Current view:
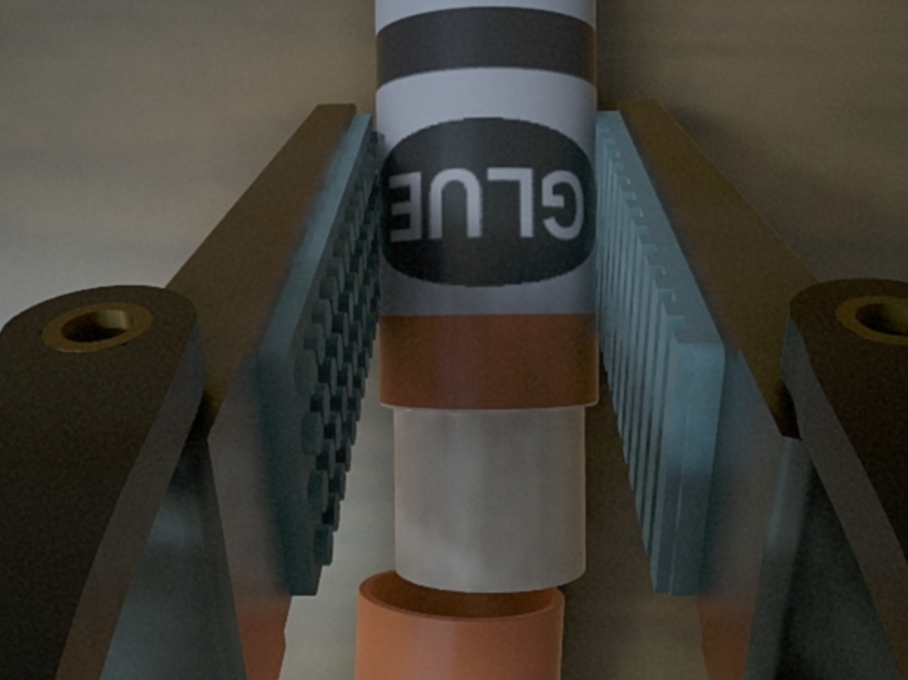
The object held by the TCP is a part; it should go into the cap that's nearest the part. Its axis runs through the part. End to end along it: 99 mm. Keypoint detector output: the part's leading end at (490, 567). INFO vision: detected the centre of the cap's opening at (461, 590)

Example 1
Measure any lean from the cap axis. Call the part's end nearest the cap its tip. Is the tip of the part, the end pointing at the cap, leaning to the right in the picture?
Yes
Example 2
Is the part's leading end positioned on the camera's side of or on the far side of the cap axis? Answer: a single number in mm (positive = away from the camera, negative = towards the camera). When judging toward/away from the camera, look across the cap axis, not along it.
-6.0
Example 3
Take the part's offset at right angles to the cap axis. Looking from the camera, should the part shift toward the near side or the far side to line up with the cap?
Far side
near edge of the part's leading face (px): (490, 593)
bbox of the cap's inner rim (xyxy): [369, 567, 552, 617]
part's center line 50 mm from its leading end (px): (486, 152)
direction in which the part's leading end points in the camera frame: [0.01, 1.00, 0.02]
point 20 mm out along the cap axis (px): (469, 433)
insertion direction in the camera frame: [-0.05, 1.00, 0.01]
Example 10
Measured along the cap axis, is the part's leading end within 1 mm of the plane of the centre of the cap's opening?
no
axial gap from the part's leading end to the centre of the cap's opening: 4.6 mm
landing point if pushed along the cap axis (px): (488, 604)
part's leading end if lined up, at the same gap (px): (463, 554)
